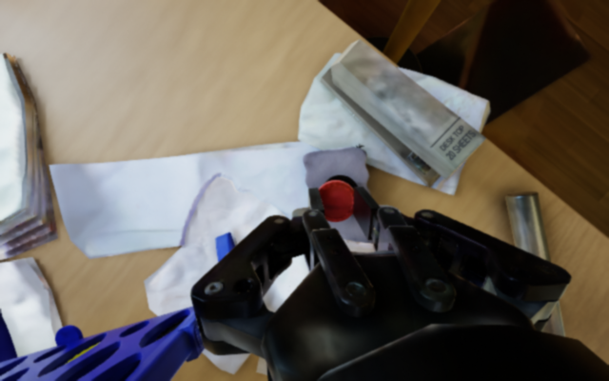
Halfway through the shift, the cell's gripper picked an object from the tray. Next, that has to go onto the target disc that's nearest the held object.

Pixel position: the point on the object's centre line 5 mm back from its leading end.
[336, 201]
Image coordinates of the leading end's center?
[335, 199]
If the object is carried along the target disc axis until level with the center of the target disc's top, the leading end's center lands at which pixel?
[333, 198]
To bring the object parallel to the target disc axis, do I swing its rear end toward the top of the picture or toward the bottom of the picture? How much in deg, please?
Unclear from this view: probably between 21 degrees up and 11 degrees down. I'd look again from closer, or from another side.
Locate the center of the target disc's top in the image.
[340, 193]
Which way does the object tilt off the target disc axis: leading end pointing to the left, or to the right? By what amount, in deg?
Unclear from this view: somewhere between 19 degrees left and 13 degrees right. I'd look again from closer, or from another side.
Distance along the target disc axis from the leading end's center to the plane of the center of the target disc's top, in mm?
Hard to tell from nearly end-on: probably 11 to 32 mm. A look from the side would help.
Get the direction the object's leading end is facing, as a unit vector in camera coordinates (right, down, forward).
[-0.06, -0.24, 0.97]
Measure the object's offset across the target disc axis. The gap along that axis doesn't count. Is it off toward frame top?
No
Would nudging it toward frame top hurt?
No
